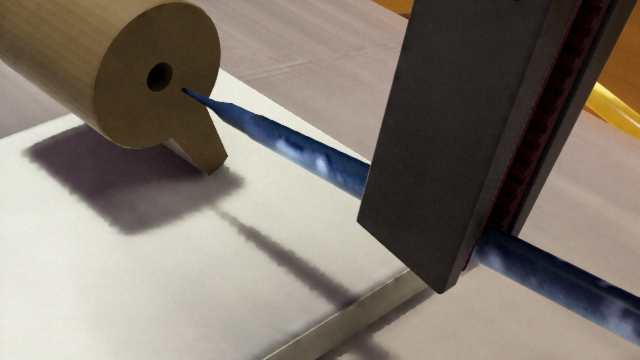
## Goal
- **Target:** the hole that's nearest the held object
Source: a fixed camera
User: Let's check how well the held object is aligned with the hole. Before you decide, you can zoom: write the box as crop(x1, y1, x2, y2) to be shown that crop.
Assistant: crop(110, 0, 240, 130)
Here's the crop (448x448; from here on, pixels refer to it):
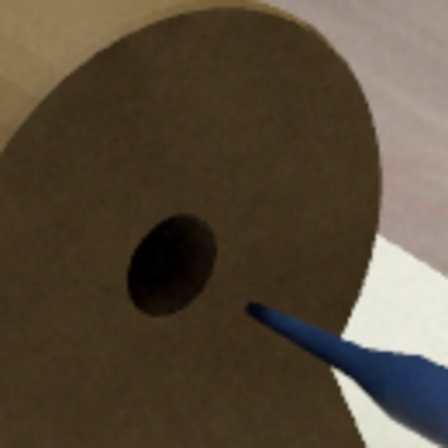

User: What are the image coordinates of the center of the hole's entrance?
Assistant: (172, 265)

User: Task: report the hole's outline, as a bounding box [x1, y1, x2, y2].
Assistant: [126, 214, 217, 316]

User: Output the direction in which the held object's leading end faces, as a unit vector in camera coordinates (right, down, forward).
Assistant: [-0.70, -0.37, 0.61]

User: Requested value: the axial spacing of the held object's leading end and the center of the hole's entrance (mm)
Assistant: 2 mm

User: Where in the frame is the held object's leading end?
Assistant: (250, 308)

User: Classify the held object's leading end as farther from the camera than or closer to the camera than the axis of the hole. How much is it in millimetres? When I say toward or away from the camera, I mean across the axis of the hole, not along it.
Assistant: farther, 7 mm

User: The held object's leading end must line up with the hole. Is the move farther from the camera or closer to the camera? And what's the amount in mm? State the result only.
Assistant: closer, 7 mm

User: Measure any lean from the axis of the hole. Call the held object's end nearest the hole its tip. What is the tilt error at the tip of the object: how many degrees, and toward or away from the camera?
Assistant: 4° away from the camera

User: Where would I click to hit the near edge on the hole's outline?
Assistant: (138, 244)

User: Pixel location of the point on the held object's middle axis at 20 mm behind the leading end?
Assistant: (440, 404)

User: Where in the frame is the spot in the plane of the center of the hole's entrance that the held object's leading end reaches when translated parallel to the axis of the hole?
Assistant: (234, 297)
